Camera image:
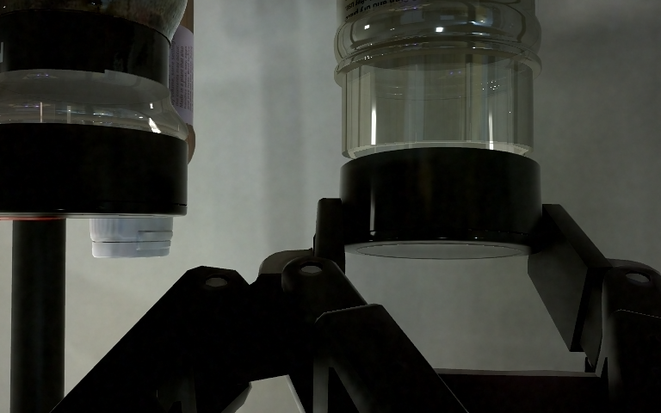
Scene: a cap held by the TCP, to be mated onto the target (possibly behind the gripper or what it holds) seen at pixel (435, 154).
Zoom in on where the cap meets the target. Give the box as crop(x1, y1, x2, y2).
crop(350, 30, 650, 330)
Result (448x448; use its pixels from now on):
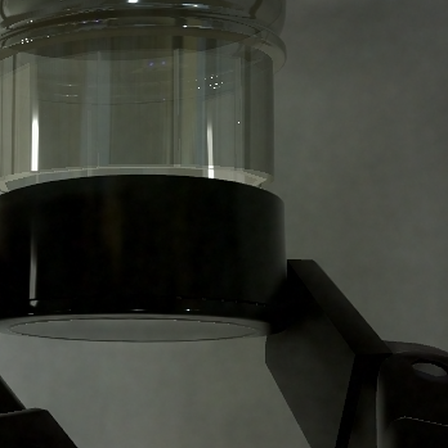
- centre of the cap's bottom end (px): (130, 211)
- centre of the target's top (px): (127, 185)
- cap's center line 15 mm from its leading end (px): (130, 292)
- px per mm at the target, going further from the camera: 0.7
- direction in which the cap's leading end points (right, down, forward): [0.03, -0.99, 0.17]
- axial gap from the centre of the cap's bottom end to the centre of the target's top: 5 mm
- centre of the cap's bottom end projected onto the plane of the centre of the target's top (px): (130, 187)
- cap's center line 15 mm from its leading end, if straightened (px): (130, 292)
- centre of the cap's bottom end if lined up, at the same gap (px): (127, 210)
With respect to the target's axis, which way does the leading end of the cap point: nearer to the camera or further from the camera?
further
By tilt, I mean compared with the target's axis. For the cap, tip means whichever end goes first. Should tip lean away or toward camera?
toward
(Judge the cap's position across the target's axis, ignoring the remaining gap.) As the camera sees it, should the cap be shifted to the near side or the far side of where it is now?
the near side
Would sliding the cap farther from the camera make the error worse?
Yes
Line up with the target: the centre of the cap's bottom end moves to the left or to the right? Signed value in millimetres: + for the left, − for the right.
0
